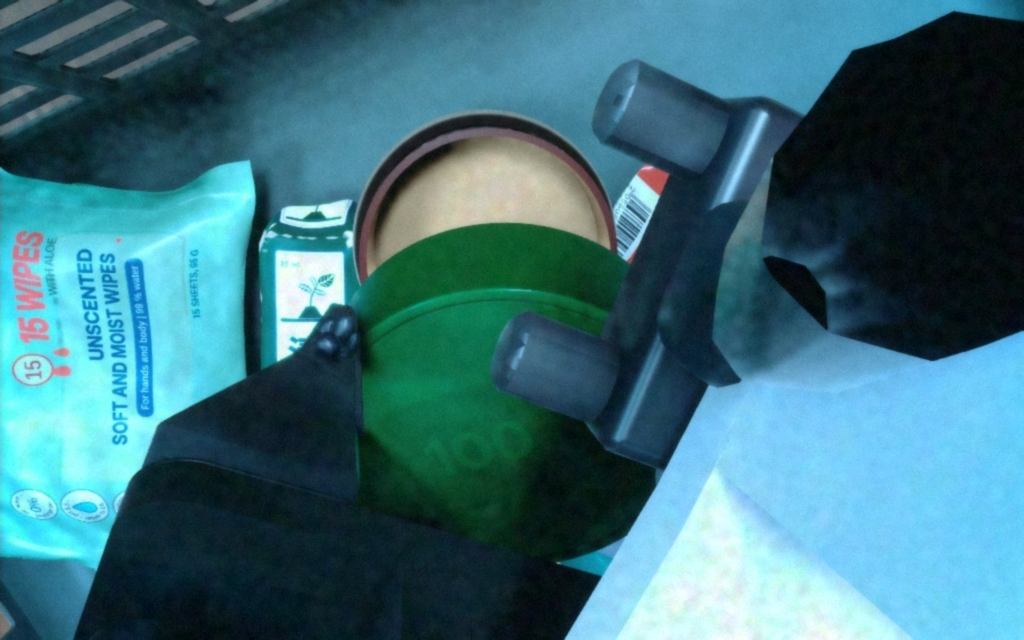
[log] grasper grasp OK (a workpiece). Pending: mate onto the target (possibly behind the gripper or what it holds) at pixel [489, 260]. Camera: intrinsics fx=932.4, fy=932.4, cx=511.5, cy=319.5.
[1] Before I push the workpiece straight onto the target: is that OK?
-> Not yet. Swing the workpiece's back end 4° right and 22° up in the image, pivoting on its leading end. Shift the workpiece 2.1 mm left and 16.7 mm up in the image. Then push it straight on.
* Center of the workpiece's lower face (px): [507, 373]
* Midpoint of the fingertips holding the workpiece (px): [510, 389]
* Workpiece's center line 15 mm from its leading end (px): [506, 424]
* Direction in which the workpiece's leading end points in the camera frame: [0.02, -0.58, 0.82]
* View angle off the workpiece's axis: 38°

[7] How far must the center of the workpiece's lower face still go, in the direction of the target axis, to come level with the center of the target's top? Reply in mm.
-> Hard to tell from nearly end-on: probably 18 to 40 mm. A side view would settle it.
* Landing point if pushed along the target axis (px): [498, 331]
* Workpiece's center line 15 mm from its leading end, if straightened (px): [512, 395]
